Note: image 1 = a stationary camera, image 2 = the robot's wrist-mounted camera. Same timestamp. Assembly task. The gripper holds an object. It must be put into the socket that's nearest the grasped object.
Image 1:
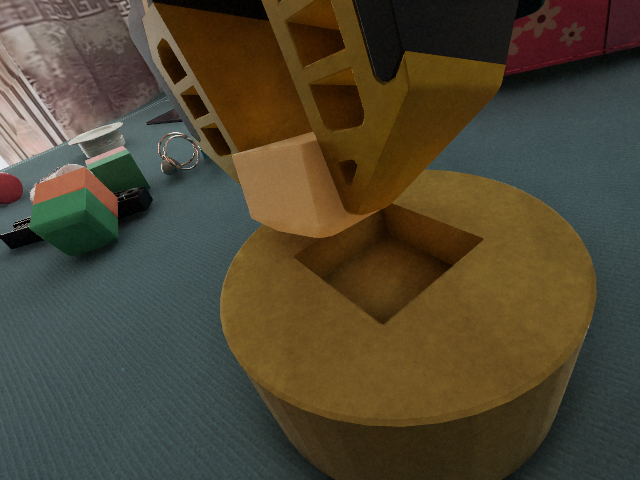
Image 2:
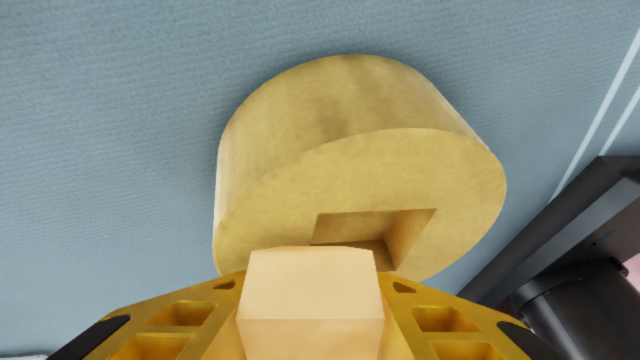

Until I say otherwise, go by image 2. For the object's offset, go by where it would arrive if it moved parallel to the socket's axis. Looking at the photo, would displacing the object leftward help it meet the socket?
No

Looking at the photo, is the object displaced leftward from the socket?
Yes

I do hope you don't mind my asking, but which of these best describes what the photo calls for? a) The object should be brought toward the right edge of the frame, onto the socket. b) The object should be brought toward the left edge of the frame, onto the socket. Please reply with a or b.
a

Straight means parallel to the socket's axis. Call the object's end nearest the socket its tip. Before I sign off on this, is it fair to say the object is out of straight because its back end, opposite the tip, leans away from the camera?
No

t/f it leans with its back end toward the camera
true

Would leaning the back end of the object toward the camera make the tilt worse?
Yes

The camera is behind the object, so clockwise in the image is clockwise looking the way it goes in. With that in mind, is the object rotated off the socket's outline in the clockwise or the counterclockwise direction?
It's rotated off in the counterclockwise direction.

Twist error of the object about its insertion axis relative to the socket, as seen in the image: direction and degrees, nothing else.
counterclockwise 9°

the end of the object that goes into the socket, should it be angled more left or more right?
left
